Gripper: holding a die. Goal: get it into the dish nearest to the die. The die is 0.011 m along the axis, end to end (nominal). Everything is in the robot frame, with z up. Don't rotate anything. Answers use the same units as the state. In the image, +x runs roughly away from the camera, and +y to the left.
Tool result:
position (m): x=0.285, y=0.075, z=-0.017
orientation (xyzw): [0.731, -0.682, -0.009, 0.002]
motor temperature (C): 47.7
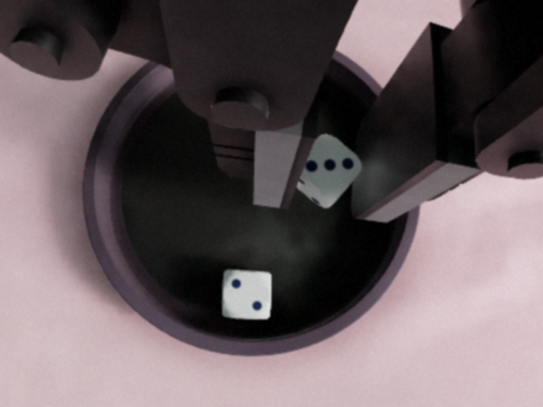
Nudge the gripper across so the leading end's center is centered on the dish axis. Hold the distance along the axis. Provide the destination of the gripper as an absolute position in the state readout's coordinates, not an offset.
x=0.285, y=0.090, z=-0.017
